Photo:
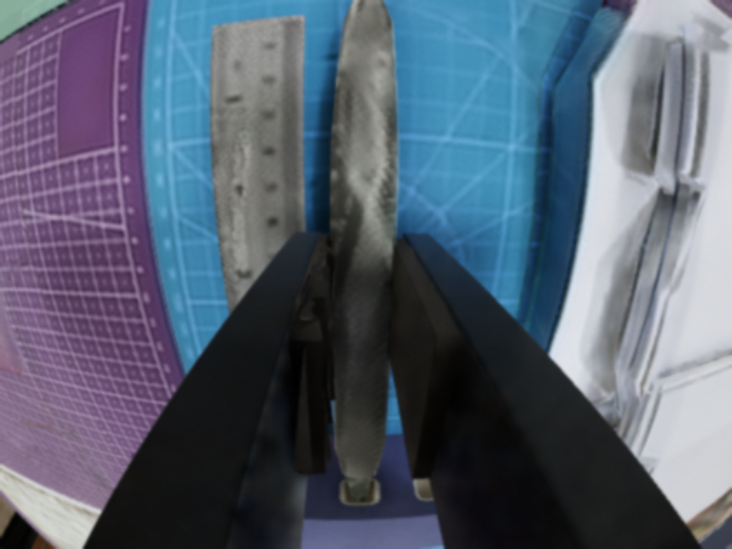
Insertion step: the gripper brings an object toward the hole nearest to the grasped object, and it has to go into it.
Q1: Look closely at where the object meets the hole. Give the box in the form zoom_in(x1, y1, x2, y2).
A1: zoom_in(280, 399, 430, 549)
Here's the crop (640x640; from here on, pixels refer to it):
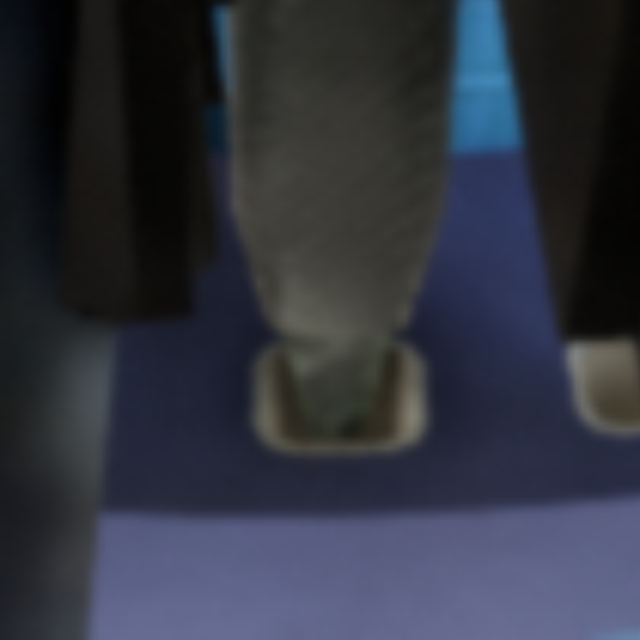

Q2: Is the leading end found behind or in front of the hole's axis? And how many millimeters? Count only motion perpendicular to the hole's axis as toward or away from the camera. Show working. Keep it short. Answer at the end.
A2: Leading end at [335, 437], hole at [339, 394]
Gap along the axis ≈ 0.4 mm
Pushed straight in, it lands at [335, 439]
Its miss has a component of 45.5 px toward the viewer
Scale that way ≈ 10.1 px/mm
Offset = 45.5 / 10.1 = 4.5 mm
Final answer: 4.5 mm in front

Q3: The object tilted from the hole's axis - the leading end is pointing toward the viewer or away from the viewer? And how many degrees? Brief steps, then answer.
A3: If it were straight, the object would be seen about 30° from end-on
It's seen about 37° from end-on
Its rear end leans 37 - 30 = 7° away from the viewer, so its leading end points toward the viewer
Final answer: 7 degrees toward

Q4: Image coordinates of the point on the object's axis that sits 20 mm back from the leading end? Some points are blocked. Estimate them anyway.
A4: [337, 272]

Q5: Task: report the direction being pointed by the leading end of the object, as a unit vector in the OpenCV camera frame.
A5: [-0.02, 0.97, 0.25]

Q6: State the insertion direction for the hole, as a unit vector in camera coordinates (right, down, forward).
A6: [-0.01, 0.93, 0.37]

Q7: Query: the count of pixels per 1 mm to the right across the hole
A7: 12.5

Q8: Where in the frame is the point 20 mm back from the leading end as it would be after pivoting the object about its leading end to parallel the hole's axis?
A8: [335, 299]
